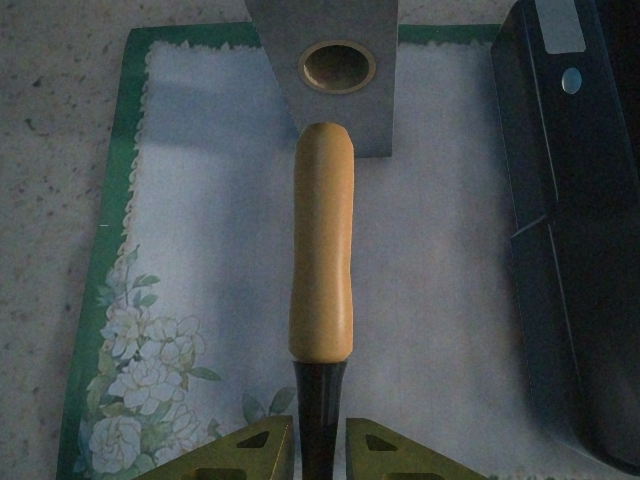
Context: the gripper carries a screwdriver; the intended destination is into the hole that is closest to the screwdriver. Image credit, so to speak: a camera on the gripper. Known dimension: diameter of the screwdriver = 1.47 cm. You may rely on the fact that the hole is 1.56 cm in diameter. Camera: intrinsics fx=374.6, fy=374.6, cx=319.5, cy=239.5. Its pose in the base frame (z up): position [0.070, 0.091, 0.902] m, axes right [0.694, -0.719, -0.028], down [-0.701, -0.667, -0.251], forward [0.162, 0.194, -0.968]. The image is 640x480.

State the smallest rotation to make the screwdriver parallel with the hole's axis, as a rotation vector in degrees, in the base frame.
[-4, 4, 0]

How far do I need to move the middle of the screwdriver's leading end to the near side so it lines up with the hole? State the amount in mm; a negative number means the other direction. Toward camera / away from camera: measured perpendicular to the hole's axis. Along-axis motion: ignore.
+6.3

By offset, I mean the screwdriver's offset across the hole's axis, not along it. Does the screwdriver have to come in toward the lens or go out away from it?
in

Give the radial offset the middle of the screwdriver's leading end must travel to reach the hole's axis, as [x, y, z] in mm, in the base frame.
[1.8, -2.0, 6.3]

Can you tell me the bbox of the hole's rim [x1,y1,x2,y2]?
[304, 44, 369, 90]

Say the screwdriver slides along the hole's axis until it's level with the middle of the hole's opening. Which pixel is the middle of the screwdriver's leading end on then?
(325, 86)

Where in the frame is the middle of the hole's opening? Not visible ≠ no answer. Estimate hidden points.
(336, 69)

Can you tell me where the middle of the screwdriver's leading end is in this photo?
(324, 129)

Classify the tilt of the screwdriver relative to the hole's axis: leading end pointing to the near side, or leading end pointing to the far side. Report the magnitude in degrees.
5.5° to the near side

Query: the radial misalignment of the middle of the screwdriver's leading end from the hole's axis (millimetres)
6.8
